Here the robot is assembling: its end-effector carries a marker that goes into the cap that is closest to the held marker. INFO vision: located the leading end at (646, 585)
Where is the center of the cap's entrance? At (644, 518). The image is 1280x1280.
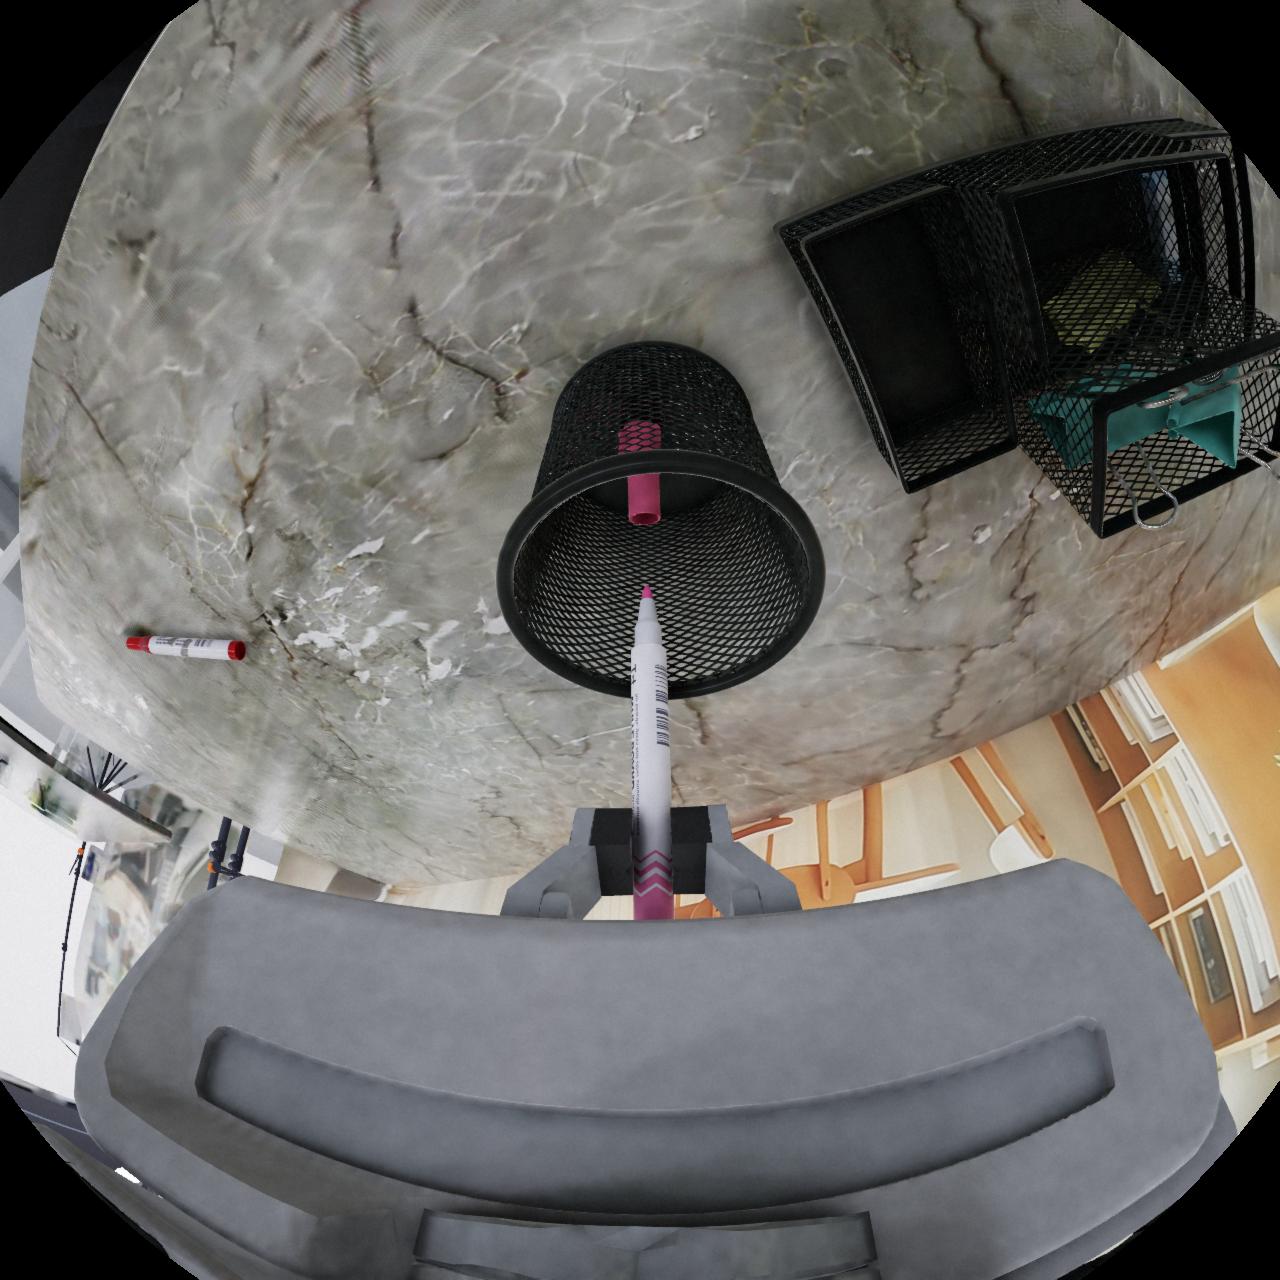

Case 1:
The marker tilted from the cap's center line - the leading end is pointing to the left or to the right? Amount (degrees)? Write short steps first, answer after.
Leading end at (646, 585)
50 mm back along its center line: (650, 731)
If it were straight, that would be at (651, 739)
The difference has a component of 1.0 px to the left
At about 3.35 px/mm, that's 1.0 / 3.35 = 0.3 mm
Its tail end leans asin(0.3 / 50) = 0° that way
Answer: 0°
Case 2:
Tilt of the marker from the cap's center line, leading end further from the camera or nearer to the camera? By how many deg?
further, 17°
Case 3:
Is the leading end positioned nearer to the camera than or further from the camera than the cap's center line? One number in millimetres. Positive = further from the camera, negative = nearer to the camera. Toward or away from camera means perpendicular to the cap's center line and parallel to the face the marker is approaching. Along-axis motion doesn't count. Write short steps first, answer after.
Leading end at (646, 585), cap at (644, 518)
Gap along the axis ≈ 23.3 mm
Pushed straight in, it lands at (644, 520)
Its miss has a component of 1.8 px further from the camera
Scale that way ≈ 1.19 px/mm
Offset = 1.8 / 1.19 = 1.5 mm
Answer: 1.5
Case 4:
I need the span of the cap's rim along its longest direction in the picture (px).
27 px
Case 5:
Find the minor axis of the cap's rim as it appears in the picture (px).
11 px
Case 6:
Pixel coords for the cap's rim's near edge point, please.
(644, 512)
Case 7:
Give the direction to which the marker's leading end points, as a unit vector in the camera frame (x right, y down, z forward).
[-0.01, -0.88, 0.47]
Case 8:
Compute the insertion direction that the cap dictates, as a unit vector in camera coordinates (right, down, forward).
[-0.03, -0.98, 0.19]
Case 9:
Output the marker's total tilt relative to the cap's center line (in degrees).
17°
